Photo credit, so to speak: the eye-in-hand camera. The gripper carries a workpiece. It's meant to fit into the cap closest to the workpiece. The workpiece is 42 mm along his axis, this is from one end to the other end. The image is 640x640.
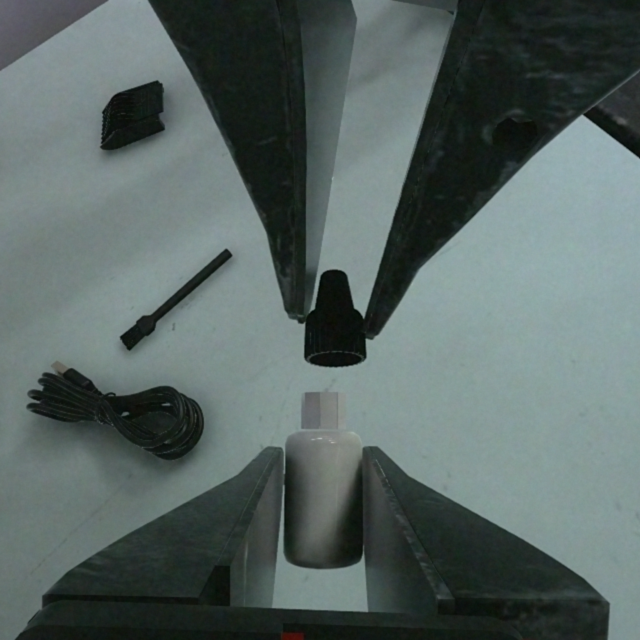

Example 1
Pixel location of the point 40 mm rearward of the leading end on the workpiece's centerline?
(323, 554)
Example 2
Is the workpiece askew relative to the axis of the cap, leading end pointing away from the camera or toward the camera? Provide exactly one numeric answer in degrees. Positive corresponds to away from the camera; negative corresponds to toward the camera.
-8
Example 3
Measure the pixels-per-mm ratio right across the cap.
3.9
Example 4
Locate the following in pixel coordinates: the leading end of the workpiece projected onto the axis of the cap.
(335, 385)
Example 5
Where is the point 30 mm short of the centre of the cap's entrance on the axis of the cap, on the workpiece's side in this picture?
(337, 483)
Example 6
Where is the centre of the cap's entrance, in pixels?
(335, 359)
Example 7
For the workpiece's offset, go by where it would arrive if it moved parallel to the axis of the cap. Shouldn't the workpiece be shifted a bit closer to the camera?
Yes
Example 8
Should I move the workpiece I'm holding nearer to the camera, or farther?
I should move it nearer.
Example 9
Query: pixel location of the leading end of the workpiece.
(323, 393)
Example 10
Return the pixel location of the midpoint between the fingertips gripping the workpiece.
(323, 499)
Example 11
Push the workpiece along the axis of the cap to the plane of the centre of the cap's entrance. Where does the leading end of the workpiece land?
(323, 369)
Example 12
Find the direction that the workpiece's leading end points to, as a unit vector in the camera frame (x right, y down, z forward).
[0.00, -0.98, 0.21]
